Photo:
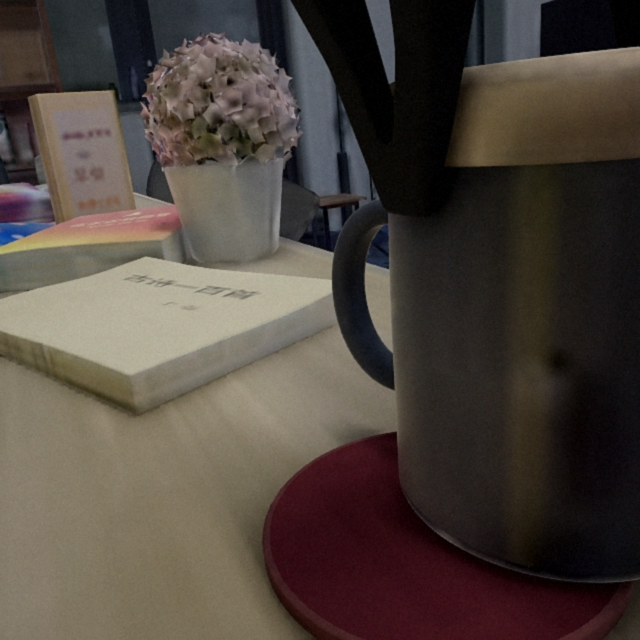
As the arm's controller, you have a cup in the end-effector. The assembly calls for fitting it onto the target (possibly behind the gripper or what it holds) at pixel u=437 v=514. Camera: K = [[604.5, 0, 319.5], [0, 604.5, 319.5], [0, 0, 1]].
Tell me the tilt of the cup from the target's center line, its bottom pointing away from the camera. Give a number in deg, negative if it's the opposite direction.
0

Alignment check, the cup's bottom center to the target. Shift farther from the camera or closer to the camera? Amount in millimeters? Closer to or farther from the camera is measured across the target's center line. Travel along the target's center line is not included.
18 mm closer

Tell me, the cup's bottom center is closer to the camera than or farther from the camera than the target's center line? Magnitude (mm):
18 mm farther

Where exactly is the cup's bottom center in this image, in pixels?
[544, 478]

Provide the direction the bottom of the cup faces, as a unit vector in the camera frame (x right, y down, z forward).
[0.09, 0.95, 0.31]

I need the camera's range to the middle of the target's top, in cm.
17.0 cm

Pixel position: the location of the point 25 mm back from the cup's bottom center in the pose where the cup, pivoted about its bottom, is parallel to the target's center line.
[547, 396]

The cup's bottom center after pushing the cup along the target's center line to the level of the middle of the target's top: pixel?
[544, 484]
